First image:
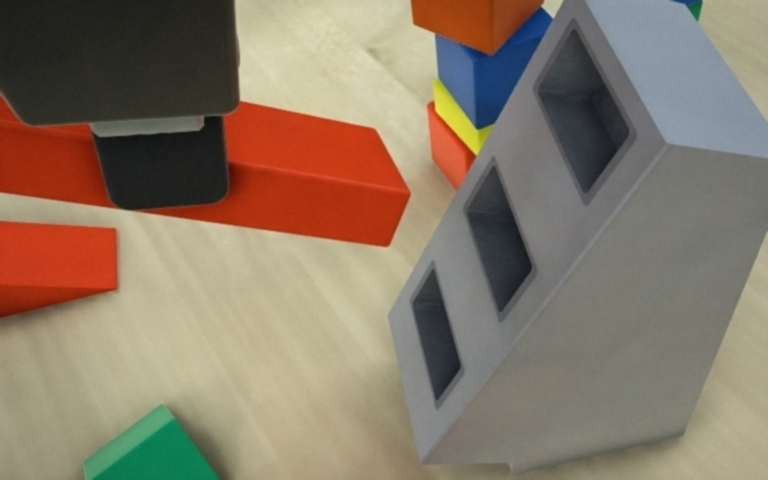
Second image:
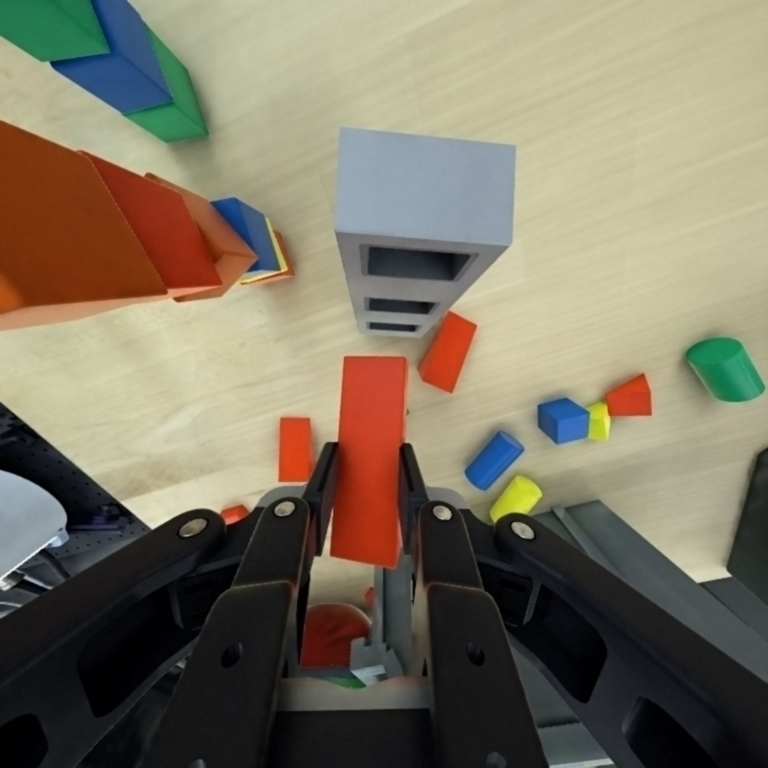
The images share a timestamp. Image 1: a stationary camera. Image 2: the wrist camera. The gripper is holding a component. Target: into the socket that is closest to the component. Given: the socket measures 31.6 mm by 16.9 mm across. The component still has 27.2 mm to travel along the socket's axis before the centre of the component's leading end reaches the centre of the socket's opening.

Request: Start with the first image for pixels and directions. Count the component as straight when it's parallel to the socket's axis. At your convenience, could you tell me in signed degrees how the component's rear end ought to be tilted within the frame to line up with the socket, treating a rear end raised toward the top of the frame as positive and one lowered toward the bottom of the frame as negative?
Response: -3°
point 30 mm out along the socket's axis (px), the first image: [375, 226]

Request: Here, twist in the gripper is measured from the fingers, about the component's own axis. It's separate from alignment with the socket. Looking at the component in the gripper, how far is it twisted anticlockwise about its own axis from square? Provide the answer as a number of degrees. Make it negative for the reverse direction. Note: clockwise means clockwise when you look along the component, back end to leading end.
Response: 15
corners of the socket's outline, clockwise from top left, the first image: [494, 163], [533, 268], [499, 314], [466, 211]
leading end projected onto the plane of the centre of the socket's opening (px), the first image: [489, 197]
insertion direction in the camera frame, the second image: [0.05, -1.00, 0.02]
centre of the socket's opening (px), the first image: [496, 237]

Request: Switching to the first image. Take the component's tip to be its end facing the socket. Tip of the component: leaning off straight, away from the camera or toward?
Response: Away

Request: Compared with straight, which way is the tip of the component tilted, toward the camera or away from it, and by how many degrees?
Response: Away from the camera, 3°
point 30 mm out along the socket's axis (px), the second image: [397, 366]

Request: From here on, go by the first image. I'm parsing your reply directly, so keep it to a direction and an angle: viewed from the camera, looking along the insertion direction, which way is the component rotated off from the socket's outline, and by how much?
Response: counterclockwise 15°

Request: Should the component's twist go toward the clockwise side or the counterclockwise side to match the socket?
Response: clockwise
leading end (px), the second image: [377, 359]

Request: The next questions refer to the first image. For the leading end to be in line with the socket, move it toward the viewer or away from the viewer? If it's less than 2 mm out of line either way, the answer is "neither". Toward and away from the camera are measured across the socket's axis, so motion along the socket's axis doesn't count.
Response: toward

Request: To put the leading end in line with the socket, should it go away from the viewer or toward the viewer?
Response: toward
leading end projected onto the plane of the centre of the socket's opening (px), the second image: [380, 303]
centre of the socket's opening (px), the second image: [400, 306]
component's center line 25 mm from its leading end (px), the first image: [277, 167]
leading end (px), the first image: [383, 186]
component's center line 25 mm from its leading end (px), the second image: [374, 411]
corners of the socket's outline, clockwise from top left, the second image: [368, 298], [436, 302], [427, 314], [368, 310]

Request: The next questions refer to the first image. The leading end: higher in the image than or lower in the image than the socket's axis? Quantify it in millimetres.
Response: 9.1 mm higher

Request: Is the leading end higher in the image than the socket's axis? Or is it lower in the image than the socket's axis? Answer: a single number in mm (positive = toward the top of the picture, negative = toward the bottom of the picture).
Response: 9.1

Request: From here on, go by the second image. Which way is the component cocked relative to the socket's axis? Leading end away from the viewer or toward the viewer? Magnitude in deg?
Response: 4° away
